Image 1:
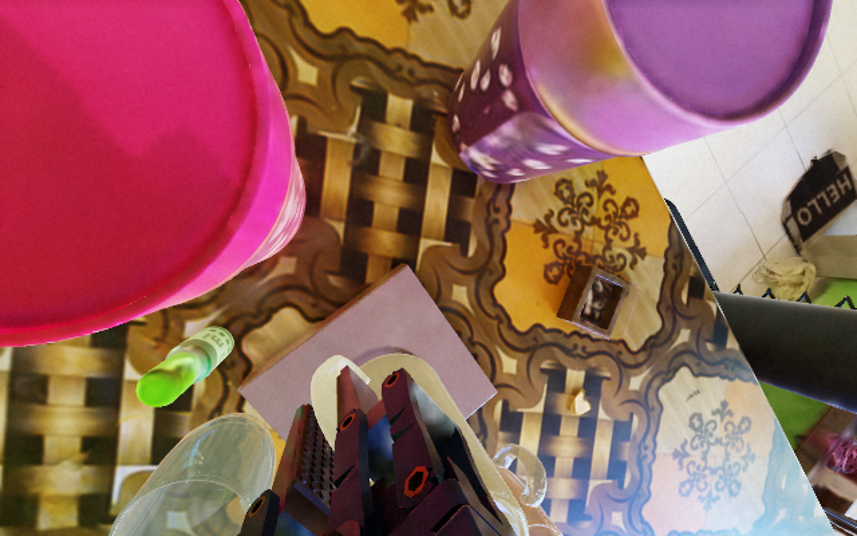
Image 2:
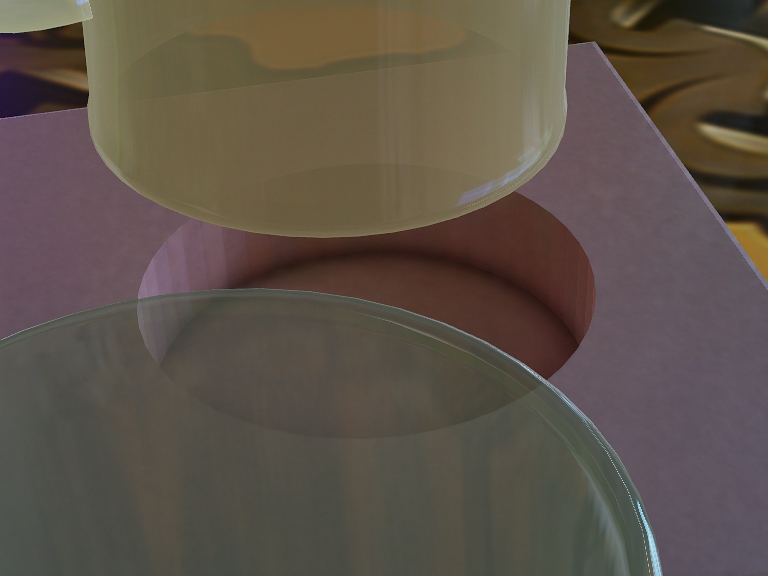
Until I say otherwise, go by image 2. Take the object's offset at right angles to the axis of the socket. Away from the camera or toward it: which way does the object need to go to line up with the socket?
toward
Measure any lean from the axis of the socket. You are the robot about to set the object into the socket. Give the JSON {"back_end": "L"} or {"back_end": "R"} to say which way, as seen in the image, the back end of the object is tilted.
{"back_end": "R"}
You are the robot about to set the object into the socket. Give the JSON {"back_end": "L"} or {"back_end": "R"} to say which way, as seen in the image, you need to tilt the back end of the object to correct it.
{"back_end": "L"}
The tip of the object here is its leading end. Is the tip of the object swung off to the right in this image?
No.
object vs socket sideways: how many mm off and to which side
4.7 mm, left
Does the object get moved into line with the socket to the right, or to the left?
right
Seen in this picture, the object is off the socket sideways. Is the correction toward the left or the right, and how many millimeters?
Toward the right, 4.7 mm
